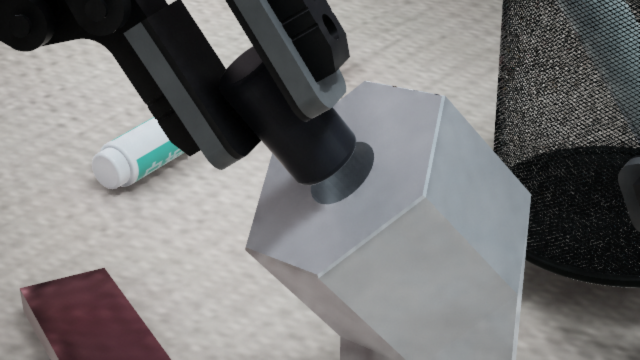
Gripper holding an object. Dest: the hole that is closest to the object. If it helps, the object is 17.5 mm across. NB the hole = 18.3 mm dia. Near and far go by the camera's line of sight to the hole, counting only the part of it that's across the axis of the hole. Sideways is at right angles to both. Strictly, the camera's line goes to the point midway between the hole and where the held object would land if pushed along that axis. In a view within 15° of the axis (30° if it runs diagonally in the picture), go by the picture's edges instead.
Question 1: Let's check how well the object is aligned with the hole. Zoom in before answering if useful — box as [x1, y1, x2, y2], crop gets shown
[200, 70, 420, 290]
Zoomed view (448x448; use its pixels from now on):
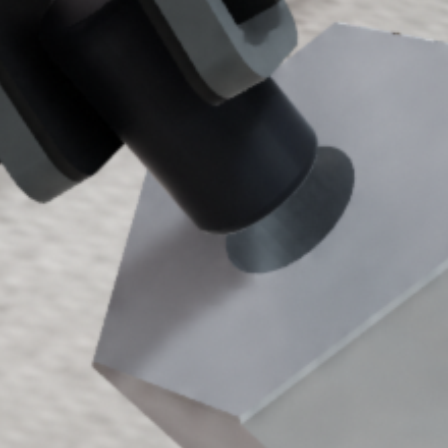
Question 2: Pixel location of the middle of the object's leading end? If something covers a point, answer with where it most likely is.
(262, 186)
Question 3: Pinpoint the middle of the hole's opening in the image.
(289, 209)
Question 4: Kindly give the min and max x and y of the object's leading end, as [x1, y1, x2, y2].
[201, 132, 324, 241]
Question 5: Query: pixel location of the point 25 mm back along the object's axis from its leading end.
(130, 29)
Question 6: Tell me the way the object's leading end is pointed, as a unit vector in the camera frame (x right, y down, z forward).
[0.59, 0.69, 0.41]
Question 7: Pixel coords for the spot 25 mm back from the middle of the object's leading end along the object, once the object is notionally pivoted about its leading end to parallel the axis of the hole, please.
(129, 51)
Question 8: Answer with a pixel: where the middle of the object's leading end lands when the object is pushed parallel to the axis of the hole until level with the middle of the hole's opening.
(286, 211)
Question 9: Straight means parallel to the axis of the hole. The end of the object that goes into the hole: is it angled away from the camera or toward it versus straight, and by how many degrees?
Toward the camera, 9°
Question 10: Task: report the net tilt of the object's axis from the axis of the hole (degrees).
10°
